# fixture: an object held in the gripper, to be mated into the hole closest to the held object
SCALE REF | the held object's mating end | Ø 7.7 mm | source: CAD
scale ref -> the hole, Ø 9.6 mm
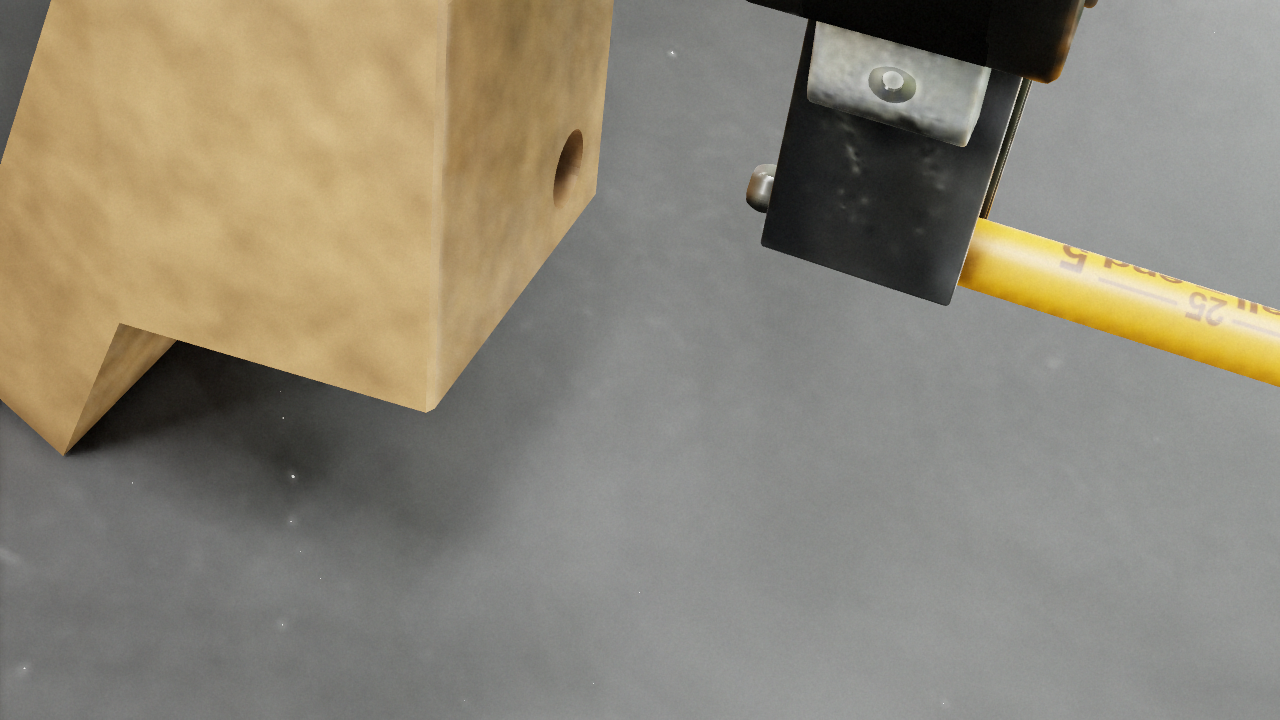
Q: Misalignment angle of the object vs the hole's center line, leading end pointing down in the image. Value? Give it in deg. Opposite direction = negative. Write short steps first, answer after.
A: Leading end at [751, 183]
50 mm back along its center line: [1195, 321]
If it were straight, that would be at [1204, 297]
The difference has a component of 25.6 px down in the image
At about 9.5 px/mm, that's 25.6 / 9.5 = 2.7 mm
Its rear end leans asin(2.7 / 50) = 3° that way, so its leading end points up in the image
=> -3
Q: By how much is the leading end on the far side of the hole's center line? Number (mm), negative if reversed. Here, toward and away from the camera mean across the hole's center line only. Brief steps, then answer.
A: Leading end at [751, 183], hole at [568, 169]
Gap along the axis ≈ 21.4 mm
Pushed straight in, it lands at [571, 138]
Its miss has a component of 4.2 px toward the camera
Scale that way ≈ 2.4 px/mm
Offset = 4.2 / 2.4 = 1.8 mm
=> -1.8
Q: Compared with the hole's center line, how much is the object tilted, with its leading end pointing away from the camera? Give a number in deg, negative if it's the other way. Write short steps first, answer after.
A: If it were straight, the object would be seen about 80° from end-on
It's seen about 82° from end-on
Its rear end leans 82 - 80 = 2° away from the camera, so its leading end points toward the camera
=> -2
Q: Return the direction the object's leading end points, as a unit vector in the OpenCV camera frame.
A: [-0.93, -0.31, 0.17]
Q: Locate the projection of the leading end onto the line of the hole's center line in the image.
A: [745, 214]
